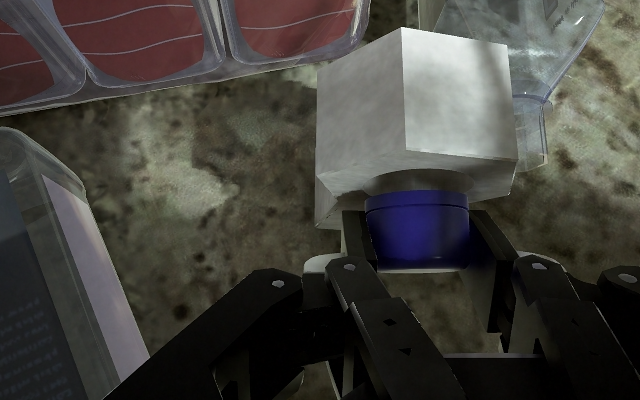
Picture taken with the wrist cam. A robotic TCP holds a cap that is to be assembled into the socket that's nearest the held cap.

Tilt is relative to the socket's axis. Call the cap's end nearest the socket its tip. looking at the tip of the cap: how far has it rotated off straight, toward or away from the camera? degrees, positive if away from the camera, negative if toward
-5°

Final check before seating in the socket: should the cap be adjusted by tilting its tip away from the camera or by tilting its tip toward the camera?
It should be adjusted by tilting its tip 5° away from the camera.

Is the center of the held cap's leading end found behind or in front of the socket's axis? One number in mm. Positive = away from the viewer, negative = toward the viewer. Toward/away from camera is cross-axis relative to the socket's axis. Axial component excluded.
4.3

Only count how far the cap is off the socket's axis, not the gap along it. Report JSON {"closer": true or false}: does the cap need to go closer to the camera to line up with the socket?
{"closer": true}

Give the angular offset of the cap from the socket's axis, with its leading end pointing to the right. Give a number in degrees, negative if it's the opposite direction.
0

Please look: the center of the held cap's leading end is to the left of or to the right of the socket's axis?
left

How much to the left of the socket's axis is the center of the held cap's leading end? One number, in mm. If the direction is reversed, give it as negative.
0.9

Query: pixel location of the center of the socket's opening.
(417, 186)

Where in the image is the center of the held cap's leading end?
(415, 200)

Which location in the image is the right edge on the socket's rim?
(474, 184)

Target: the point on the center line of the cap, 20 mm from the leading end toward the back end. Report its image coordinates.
(418, 264)

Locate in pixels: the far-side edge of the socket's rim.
(418, 201)

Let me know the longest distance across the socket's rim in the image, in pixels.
111 px

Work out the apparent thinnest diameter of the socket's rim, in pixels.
33 px

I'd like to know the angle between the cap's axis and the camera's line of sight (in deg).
79°

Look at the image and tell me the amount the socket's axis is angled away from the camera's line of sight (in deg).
73°

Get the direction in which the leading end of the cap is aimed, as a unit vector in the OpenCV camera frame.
[-0.01, -0.98, 0.19]

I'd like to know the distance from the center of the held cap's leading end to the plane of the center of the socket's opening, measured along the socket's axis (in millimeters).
3.1 mm

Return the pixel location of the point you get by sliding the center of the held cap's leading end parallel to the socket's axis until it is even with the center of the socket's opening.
(414, 191)

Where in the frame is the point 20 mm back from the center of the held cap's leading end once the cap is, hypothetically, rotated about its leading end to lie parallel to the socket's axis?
(418, 264)
